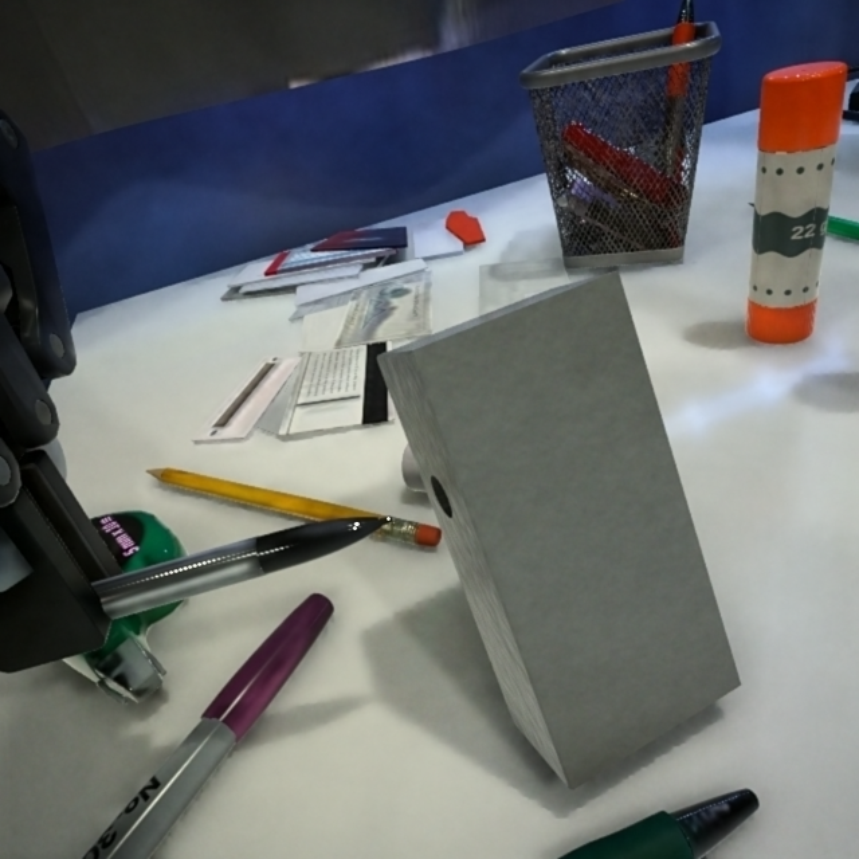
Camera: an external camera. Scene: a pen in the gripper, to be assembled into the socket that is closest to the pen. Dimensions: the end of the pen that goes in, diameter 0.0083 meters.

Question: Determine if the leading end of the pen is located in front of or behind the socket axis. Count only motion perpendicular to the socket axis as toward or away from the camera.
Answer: behind
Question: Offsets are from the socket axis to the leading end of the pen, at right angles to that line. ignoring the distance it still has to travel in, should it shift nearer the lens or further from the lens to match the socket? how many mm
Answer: nearer the lens, 5.7 mm
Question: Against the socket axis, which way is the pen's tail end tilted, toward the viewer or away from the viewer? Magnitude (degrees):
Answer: away, 11.3°
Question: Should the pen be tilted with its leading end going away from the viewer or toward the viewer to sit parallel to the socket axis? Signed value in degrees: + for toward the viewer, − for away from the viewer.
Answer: -11.3
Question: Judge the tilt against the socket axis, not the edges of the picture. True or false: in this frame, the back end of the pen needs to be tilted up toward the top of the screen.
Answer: False
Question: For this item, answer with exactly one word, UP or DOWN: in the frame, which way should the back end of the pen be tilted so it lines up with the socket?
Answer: DOWN
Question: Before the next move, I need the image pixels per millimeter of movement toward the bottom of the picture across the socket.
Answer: 4.8
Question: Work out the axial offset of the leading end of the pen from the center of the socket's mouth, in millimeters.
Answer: 10.5 mm
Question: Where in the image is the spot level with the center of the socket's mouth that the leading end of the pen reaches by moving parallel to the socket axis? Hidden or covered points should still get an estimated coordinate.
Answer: (435, 499)
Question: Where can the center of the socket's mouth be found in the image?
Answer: (441, 496)
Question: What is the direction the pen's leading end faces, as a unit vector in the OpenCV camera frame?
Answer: [0.96, -0.26, 0.04]
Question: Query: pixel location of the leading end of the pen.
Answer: (392, 519)
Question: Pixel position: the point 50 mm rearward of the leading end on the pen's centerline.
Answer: (163, 583)
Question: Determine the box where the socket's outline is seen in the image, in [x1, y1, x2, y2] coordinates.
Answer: [430, 475, 452, 518]
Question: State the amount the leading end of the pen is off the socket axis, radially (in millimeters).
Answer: 5.7 mm
